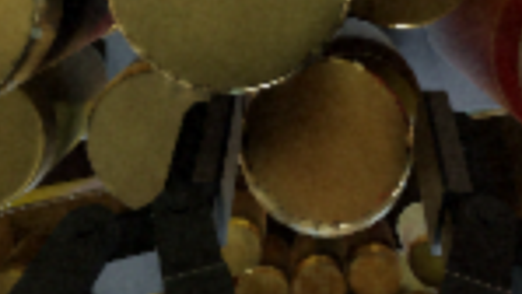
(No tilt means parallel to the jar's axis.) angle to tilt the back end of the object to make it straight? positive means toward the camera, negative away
-30°
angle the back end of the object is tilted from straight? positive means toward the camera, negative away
+30°
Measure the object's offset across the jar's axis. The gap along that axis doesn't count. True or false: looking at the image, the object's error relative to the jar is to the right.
False
